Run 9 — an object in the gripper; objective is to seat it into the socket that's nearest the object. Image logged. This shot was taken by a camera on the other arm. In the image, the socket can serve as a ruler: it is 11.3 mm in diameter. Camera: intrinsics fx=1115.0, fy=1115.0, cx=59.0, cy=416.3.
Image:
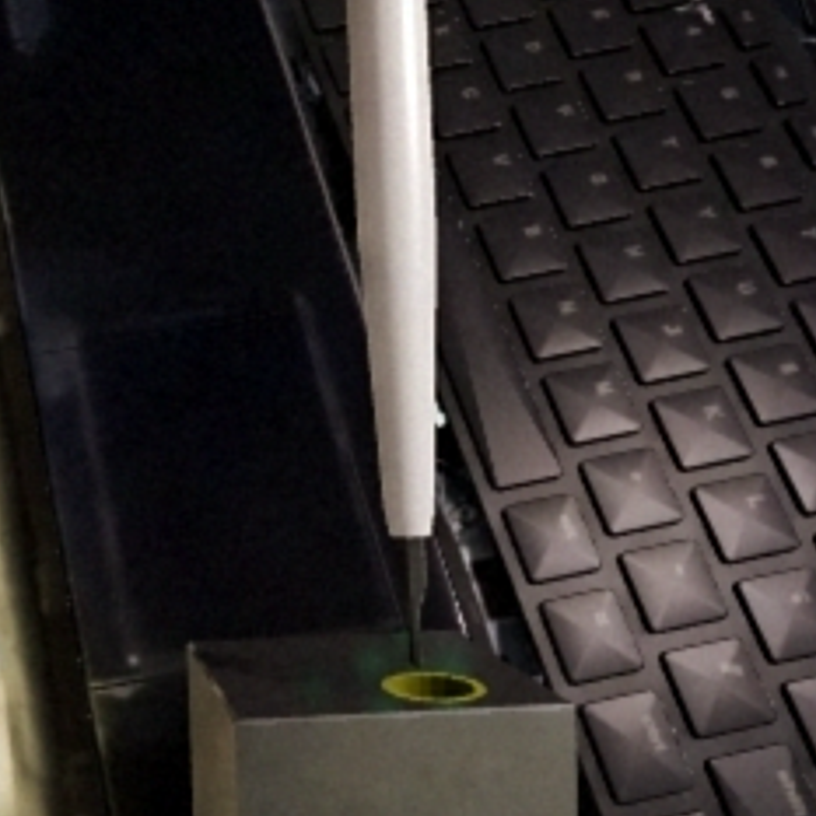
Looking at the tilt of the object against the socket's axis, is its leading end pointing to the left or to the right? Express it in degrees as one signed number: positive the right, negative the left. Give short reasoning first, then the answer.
Leading end at (416, 673)
50 mm back along its center line: (400, 312)
If it were straight, that would be at (407, 310)
The difference has a component of 8.1 px to the left
At about 7.62 px/mm, that's 8.1 / 7.62 = 1.1 mm
Its rear end leans asin(1.1 / 50) = 1° that way, so its leading end points to the right
=> +1
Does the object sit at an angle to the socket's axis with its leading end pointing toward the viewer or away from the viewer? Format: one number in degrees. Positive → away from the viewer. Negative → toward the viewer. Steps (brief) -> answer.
If it were straight, the object would be seen about 74° from end-on
It's seen about 78° from end-on
Its rear end leans 78 - 74 = 4° away from the viewer, so its leading end points toward the viewer
=> -4
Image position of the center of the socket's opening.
(432, 686)
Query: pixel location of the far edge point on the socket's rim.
(432, 675)
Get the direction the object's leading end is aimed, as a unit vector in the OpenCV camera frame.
[0.04, 1.00, -0.03]
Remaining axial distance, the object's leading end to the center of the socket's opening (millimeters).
2.6 mm
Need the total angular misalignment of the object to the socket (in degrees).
4
